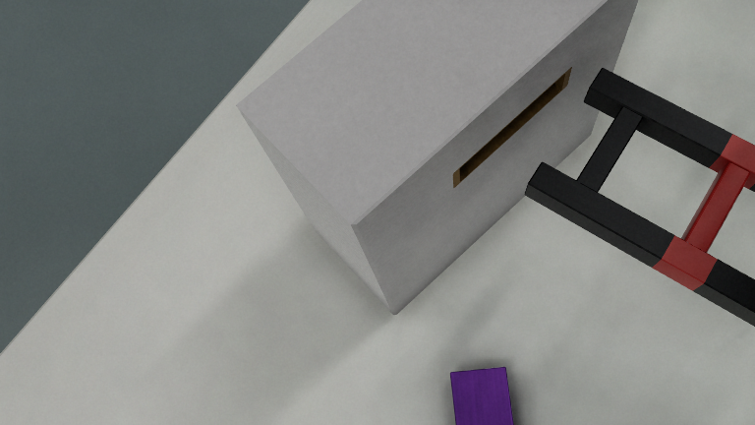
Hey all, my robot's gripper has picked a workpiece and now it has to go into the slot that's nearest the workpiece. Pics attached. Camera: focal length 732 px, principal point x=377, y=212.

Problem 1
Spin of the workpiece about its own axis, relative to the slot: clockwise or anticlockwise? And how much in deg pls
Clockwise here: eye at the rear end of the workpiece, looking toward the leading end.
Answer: clockwise, 1°
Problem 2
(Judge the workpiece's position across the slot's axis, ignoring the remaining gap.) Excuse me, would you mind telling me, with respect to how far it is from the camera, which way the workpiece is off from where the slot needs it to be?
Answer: Too near the camera
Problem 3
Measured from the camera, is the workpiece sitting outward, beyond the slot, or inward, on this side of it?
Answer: Inward
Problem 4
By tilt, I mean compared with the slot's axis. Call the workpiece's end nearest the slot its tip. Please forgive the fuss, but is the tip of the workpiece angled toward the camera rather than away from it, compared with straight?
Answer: Yes
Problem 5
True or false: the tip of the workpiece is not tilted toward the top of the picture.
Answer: True
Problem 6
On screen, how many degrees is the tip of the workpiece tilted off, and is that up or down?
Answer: 12°, down
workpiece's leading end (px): x=563, y=130
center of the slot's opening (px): x=512, y=127
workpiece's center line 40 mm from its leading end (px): x=738, y=225
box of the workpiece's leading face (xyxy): [523, 66, 602, 195]
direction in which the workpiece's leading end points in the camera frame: [-0.83, -0.51, 0.24]
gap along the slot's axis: 9 mm
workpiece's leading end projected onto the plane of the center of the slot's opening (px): x=531, y=103
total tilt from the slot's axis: 14°
